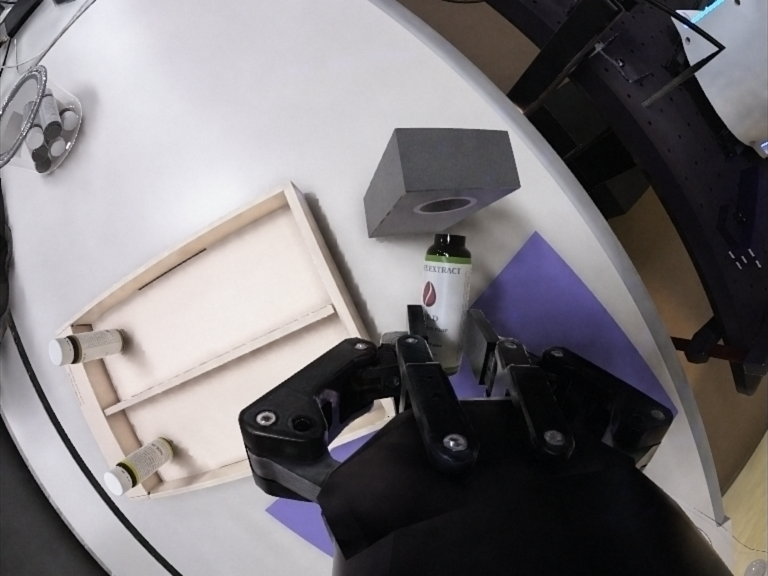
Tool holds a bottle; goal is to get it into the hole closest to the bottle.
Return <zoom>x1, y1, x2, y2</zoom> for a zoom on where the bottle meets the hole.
<zoom>330, 170, 580, 420</zoom>
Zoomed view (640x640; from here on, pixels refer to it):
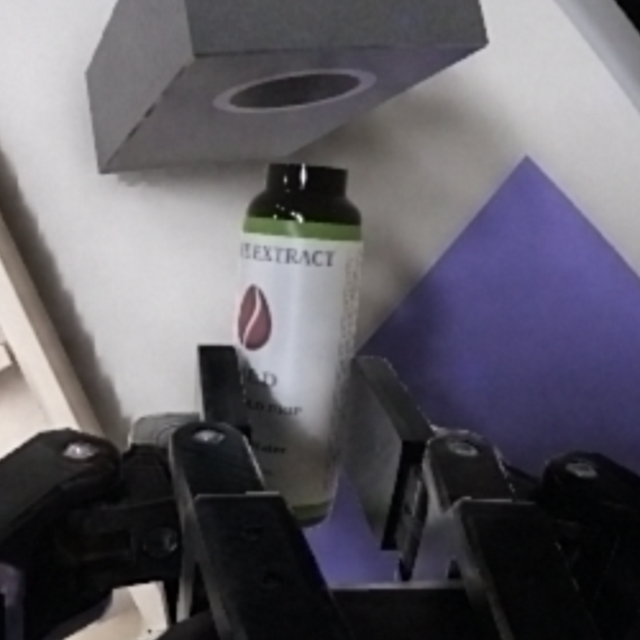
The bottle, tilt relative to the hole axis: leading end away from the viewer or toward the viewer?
Toward
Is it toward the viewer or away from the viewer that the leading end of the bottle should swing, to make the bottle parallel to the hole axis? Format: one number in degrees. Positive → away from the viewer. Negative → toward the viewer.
5
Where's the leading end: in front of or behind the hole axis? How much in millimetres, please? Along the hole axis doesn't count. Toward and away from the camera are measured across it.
Can't tell exactly from this view: somewhere between 7.0 mm in front and 3.0 mm behind. I'd look again from closer, or from another side.
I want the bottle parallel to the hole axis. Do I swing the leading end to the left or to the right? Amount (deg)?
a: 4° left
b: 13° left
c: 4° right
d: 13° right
b
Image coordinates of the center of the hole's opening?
(294, 92)
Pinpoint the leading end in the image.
(307, 167)
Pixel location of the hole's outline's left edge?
(229, 102)
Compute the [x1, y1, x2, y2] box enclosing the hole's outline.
[229, 73, 360, 108]
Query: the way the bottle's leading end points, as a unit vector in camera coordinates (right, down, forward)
[0.07, -0.99, -0.12]
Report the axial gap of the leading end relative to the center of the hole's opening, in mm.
15.0
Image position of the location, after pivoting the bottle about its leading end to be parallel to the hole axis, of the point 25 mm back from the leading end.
(326, 295)
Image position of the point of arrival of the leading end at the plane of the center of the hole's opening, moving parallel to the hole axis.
(295, 92)
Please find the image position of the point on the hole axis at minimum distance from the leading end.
(307, 167)
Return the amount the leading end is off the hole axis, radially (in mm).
0.1
